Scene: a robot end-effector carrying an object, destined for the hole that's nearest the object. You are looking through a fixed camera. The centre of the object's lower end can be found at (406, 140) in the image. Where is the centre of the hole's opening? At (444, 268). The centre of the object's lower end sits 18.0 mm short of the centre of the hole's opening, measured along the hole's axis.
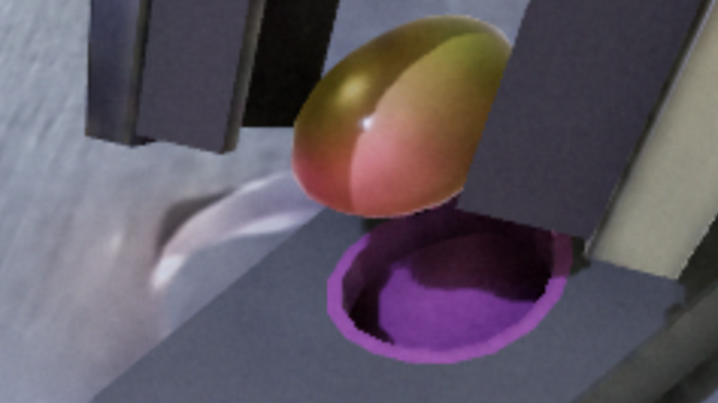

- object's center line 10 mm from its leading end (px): (393, 50)
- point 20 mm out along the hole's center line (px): (432, 121)
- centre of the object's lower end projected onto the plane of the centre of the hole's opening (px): (421, 266)
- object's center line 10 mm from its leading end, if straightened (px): (395, 45)
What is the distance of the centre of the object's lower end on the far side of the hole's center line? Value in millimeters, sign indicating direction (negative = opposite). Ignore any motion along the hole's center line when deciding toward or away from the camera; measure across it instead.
0.6
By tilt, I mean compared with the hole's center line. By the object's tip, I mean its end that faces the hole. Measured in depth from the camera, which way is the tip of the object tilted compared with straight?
Away from the camera
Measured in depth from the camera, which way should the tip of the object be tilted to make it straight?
Toward the camera
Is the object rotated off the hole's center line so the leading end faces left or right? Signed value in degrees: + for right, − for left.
1
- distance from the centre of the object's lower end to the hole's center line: 2.3 mm
